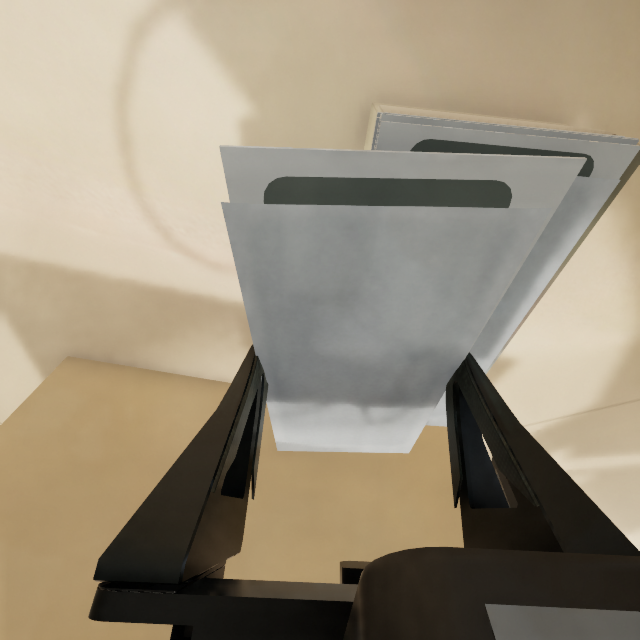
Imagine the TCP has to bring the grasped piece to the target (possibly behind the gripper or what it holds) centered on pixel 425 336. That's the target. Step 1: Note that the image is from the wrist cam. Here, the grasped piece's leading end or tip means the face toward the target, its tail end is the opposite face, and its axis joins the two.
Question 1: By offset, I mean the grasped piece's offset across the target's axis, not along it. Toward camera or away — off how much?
15.2 mm toward the camera.
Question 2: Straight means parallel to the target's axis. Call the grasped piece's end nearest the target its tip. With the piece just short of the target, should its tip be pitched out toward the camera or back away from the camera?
Back away from the camera
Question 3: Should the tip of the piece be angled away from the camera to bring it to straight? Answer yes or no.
yes
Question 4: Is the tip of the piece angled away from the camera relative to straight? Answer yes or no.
no
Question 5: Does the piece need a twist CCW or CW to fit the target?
It needs a 3° twist CW.
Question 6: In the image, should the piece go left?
No
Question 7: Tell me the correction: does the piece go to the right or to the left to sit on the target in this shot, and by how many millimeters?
To the right, 33.0 millimeters
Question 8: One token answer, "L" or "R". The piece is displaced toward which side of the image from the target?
L
